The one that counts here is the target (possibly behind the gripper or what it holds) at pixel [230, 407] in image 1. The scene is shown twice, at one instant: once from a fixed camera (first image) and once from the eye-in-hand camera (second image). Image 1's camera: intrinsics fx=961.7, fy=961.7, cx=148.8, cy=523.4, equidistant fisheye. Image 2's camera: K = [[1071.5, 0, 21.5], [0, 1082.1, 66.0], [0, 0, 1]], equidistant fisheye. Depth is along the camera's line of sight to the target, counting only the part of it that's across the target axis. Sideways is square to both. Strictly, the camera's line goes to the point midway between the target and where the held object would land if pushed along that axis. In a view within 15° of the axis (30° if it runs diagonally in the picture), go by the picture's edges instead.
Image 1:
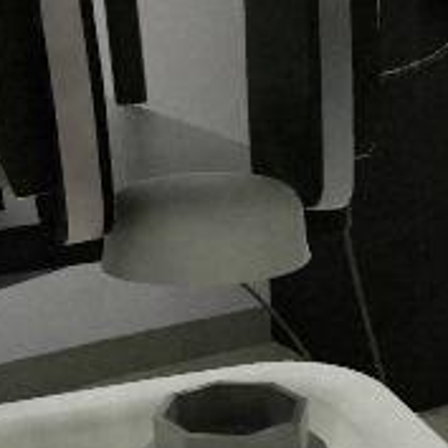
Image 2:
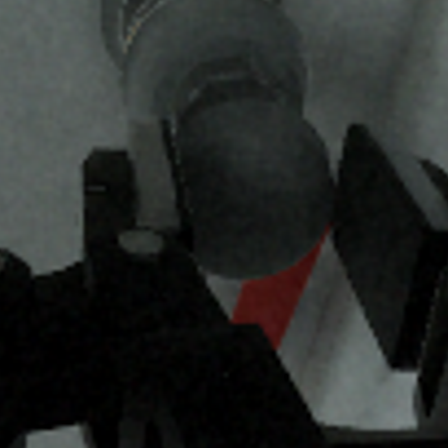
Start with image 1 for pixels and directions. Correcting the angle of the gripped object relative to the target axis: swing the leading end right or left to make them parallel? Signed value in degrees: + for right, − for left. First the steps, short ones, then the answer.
Leading end at [205, 257]
10 mm back along its center line: [201, 189]
If it were straight, that would be at [200, 189]
The difference has a component of 0.9 px right
At about 7.2 px/mm, that's 0.9 / 7.2 = 0.1 mm
Its back end leans asin(0.1 / 10) = 1° that way, so its leading end points left
So: 1
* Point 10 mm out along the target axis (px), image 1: [227, 345]
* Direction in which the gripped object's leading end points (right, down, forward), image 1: [0.07, 0.87, 0.50]
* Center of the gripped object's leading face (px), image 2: [242, 183]
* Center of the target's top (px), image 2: [234, 128]
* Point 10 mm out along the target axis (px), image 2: [242, 152]
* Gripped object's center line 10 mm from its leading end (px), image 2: [253, 212]
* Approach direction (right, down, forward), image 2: [0.03, -0.36, 0.93]
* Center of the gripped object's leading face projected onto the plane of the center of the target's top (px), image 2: [222, 124]
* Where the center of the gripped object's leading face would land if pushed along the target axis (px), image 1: [215, 409]
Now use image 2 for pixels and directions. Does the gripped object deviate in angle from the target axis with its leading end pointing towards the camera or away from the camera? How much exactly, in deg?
Towards, 1°
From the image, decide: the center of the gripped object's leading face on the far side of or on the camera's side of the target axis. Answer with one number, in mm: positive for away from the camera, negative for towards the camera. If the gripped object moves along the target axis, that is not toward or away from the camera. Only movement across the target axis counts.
-1.6
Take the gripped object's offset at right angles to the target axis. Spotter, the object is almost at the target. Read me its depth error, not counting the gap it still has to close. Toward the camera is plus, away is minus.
+1.6 mm
